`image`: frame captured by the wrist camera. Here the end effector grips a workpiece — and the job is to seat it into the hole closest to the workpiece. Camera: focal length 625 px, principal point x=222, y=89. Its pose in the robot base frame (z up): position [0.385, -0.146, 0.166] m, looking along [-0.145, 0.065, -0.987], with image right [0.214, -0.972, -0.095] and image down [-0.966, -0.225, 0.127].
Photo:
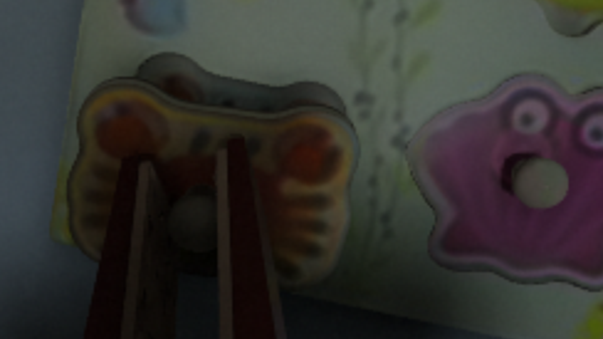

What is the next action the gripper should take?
Tilt the workpiece's rear end 3° left and 16° up in the image, pivoting on its leading end. Roll it 3° clockwise, as seen from its rear end. Shift the workpiece 1 mm right. Then push it straight in.
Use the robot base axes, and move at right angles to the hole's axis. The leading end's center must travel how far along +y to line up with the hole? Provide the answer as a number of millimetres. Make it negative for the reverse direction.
-1
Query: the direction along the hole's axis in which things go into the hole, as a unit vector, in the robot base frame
[0.00, 0.00, -1.00]
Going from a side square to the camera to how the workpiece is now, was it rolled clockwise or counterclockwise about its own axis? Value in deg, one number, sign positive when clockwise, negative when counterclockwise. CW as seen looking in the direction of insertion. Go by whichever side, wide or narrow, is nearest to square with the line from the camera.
3
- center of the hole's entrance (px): x=229, y=150
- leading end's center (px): x=211, y=184
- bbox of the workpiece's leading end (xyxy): [70, 76, 355, 279]
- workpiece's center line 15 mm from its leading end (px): x=207, y=226
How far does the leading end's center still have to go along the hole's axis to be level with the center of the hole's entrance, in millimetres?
Can't tell exactly when looking along the axis: about 27 to 45 mm. A side view would help.
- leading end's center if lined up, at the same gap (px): x=216, y=183
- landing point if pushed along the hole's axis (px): x=225, y=151
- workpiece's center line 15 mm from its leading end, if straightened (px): x=202, y=206
